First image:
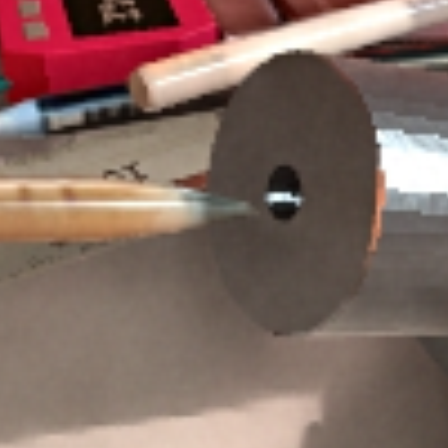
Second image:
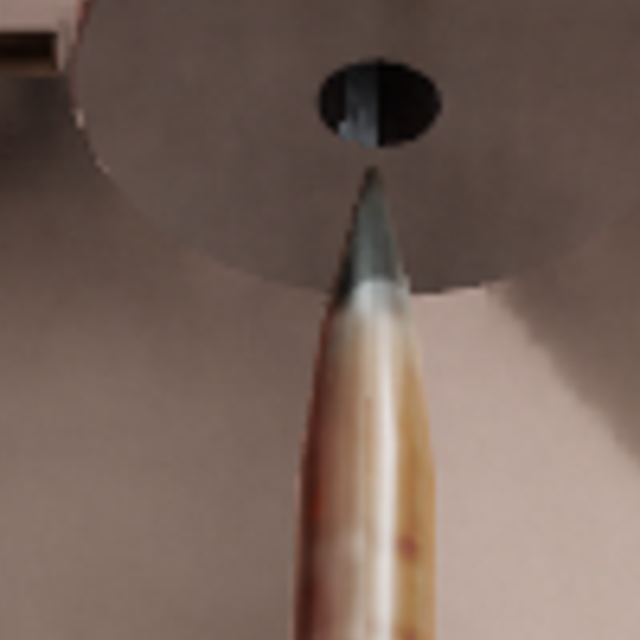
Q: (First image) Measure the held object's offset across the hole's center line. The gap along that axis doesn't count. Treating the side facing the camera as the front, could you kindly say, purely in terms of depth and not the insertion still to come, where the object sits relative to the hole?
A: Behind it
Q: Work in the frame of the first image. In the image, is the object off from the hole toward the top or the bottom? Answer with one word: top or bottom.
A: bottom
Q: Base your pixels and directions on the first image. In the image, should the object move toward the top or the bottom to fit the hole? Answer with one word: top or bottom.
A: top
